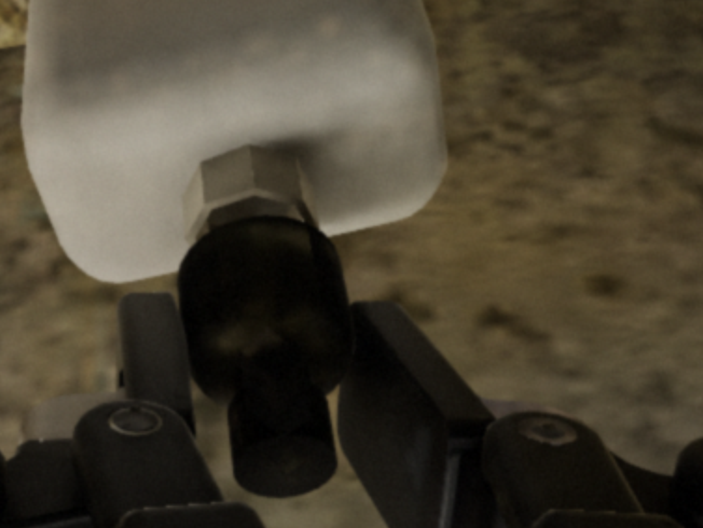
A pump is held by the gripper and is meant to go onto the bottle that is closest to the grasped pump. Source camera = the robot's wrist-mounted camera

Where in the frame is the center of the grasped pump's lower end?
(258, 274)
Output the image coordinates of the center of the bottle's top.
(252, 235)
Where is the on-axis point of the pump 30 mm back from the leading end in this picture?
(285, 467)
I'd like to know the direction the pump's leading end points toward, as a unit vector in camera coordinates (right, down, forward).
[-0.04, -0.71, 0.70]
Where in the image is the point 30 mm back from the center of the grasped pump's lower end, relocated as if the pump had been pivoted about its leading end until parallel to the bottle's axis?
(283, 462)
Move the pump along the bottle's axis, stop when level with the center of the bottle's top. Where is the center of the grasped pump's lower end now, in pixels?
(252, 226)
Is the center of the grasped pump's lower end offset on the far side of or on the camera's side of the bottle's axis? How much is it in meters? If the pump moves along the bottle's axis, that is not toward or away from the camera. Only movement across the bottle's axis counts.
camera's side, 0.002 m
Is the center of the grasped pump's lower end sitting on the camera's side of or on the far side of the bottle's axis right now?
camera's side
